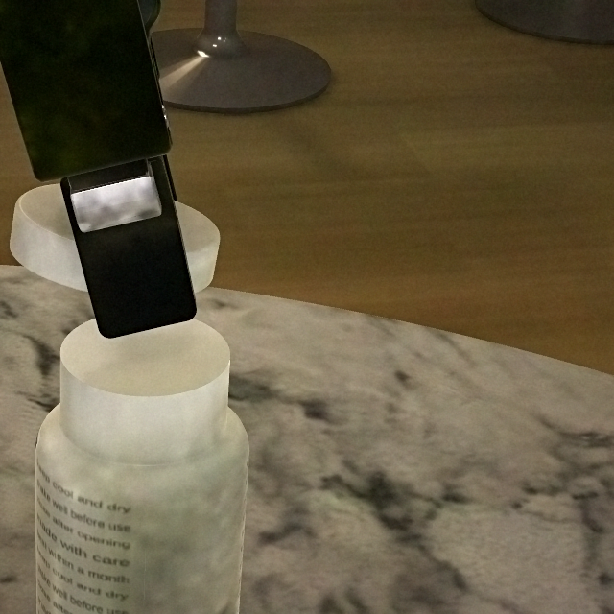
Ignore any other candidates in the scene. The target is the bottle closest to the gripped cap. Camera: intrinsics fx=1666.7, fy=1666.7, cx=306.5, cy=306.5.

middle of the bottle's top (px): (145, 351)
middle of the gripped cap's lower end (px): (112, 260)
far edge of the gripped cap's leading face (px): (112, 226)
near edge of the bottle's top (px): (145, 396)
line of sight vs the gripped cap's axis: 70°
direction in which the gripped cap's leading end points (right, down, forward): [-0.19, 0.92, 0.35]
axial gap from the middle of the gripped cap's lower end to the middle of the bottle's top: 27.8 mm
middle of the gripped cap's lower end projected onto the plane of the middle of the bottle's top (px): (110, 364)
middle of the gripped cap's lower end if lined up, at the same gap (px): (148, 248)
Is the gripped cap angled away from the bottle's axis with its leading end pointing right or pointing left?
left
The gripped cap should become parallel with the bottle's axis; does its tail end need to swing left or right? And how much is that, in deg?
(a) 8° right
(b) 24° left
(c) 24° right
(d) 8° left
d
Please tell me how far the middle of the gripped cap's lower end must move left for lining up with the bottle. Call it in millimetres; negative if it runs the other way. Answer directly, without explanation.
-8.2
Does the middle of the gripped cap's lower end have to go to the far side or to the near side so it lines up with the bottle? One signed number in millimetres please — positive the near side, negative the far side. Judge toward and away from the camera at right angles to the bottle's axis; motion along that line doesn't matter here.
-6.5
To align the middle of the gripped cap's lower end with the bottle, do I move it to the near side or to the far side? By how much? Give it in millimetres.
6.5 mm to the far side
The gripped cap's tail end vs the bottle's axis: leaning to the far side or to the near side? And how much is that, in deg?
7° to the far side
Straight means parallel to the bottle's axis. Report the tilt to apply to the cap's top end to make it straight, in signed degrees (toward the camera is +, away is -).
+7°
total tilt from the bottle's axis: 10°
